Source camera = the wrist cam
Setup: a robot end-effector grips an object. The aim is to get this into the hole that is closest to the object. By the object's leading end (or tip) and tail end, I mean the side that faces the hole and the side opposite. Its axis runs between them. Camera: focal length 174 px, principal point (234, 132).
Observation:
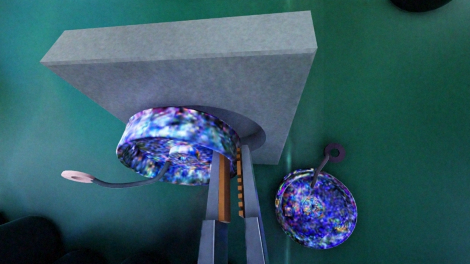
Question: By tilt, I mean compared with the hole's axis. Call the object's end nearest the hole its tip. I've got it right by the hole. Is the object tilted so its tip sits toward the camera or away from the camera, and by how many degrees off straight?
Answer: Tip away from the camera, 9°
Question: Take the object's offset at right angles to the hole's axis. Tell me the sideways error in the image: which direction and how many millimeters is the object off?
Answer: Left, 16 mm
